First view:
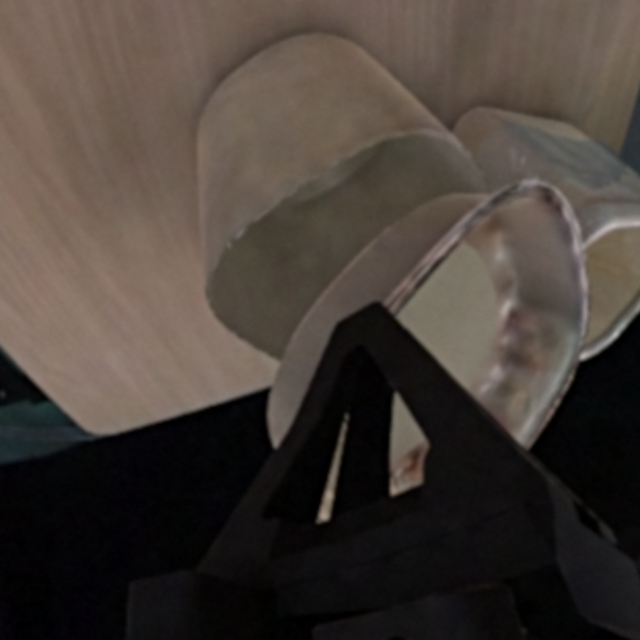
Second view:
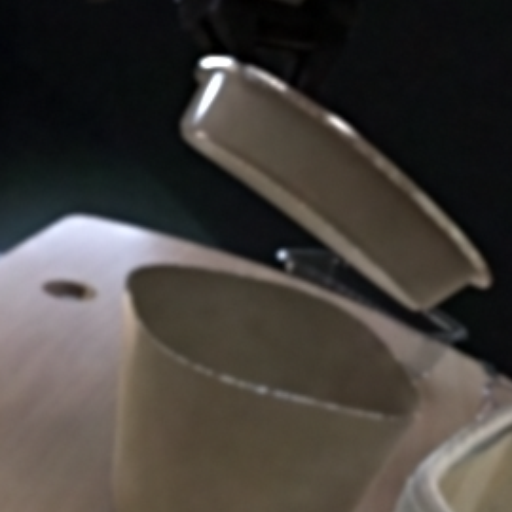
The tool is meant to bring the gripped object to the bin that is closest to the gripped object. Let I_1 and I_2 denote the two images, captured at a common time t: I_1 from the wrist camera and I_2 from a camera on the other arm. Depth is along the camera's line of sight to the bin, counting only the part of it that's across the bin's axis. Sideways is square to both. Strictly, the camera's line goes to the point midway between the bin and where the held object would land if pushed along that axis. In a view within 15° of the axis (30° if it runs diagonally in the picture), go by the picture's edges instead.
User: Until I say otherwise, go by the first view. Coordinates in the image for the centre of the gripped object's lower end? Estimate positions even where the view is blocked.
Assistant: (414, 358)

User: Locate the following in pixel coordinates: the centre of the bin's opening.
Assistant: (371, 272)

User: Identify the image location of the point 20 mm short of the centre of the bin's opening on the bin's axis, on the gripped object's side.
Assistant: (387, 302)

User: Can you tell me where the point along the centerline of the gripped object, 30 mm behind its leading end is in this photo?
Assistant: (470, 393)

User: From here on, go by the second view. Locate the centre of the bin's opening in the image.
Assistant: (275, 327)

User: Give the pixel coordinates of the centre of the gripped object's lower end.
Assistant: (300, 214)

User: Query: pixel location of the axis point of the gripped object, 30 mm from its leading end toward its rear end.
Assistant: (336, 170)

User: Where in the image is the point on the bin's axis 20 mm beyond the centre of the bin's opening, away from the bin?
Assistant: (286, 293)

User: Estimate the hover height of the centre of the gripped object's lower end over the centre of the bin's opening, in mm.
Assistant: 58 mm

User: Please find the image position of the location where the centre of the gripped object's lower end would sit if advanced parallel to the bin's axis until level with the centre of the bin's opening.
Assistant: (271, 317)

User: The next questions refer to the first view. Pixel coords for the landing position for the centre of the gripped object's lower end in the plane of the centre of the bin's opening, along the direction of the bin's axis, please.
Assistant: (361, 258)

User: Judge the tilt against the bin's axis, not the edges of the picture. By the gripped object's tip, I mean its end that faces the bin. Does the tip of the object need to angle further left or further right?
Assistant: Further right

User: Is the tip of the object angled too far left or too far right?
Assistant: Too far left

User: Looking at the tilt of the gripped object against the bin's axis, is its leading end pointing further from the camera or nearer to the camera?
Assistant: Further

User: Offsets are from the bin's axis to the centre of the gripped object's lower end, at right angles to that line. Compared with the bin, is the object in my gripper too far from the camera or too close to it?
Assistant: It's too close to the camera.

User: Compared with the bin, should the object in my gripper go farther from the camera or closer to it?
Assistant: It should go farther from the camera.
